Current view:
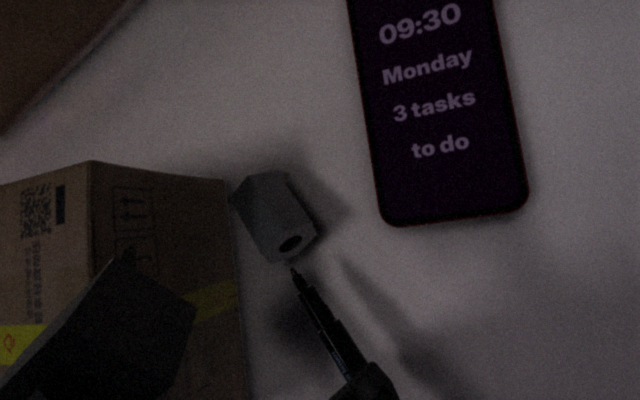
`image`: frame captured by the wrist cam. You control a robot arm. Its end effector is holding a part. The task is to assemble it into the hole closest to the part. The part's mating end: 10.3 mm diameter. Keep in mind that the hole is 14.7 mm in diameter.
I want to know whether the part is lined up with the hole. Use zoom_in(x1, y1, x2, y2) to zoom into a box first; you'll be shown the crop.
zoom_in(240, 230, 350, 340)
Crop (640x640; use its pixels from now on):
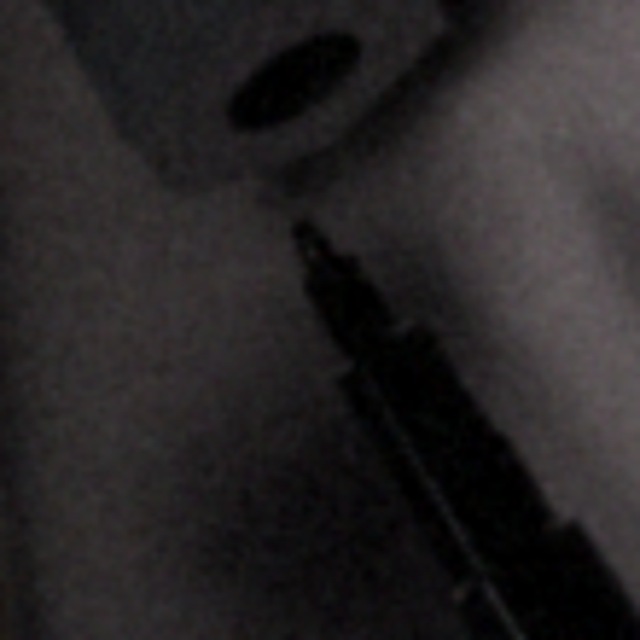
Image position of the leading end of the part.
(296, 220)
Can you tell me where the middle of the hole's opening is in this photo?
(295, 82)
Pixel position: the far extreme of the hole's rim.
(311, 109)
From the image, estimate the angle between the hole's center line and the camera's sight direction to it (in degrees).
65 deg
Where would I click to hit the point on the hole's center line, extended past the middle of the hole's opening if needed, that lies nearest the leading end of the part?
(347, 164)
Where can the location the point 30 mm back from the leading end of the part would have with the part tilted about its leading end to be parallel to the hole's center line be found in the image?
(462, 492)
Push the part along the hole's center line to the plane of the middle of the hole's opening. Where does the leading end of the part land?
(245, 138)
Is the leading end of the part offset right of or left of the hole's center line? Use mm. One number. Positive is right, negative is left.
-6.8
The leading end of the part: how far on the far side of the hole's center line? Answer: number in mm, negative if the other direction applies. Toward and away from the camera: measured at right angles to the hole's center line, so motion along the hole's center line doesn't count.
4.7
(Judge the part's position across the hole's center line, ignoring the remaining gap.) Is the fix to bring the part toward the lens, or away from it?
Toward the lens, 4.7 mm.
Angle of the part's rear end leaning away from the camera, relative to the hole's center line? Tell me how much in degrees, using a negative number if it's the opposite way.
8
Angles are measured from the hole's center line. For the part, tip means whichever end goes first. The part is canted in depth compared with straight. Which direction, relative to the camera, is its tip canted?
Toward the camera
